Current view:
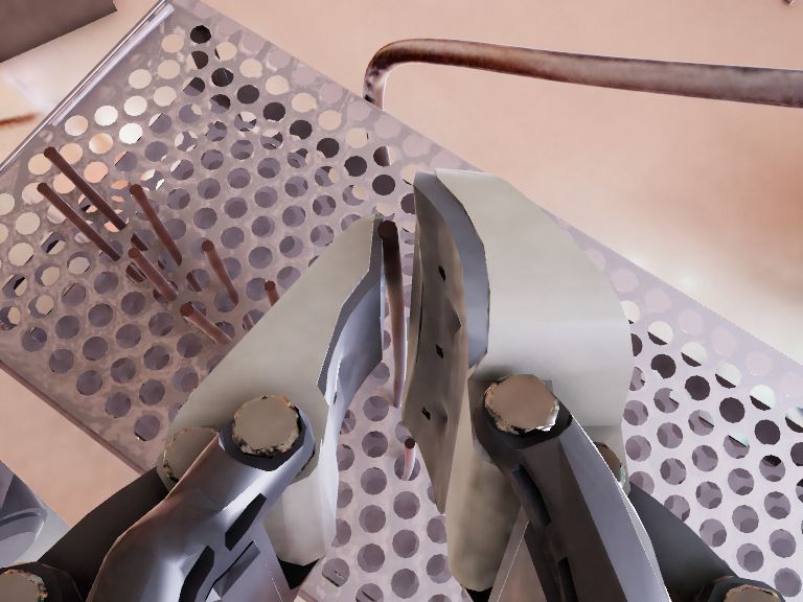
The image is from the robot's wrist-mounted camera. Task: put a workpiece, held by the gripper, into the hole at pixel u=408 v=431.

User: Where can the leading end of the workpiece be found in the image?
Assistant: (397, 403)
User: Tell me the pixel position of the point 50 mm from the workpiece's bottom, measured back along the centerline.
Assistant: (394, 356)
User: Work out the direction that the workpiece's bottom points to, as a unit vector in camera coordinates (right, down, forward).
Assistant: [0.01, 0.36, 0.93]
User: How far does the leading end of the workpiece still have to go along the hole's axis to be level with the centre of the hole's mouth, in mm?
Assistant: Can't tell exactly from nearly end-on: probably 0 to 8 mm. A side view would settle it.
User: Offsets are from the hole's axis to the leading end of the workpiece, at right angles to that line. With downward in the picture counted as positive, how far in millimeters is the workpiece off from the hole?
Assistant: -8.3 mm
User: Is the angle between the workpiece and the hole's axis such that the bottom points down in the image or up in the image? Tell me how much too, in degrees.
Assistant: Down, 3 deg
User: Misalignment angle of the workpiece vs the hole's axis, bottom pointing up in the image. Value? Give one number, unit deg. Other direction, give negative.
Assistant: -3
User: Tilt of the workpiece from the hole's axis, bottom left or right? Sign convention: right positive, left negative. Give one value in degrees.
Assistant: 1
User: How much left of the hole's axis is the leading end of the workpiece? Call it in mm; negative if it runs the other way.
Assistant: 3.3
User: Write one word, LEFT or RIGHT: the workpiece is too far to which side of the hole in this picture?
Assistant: LEFT
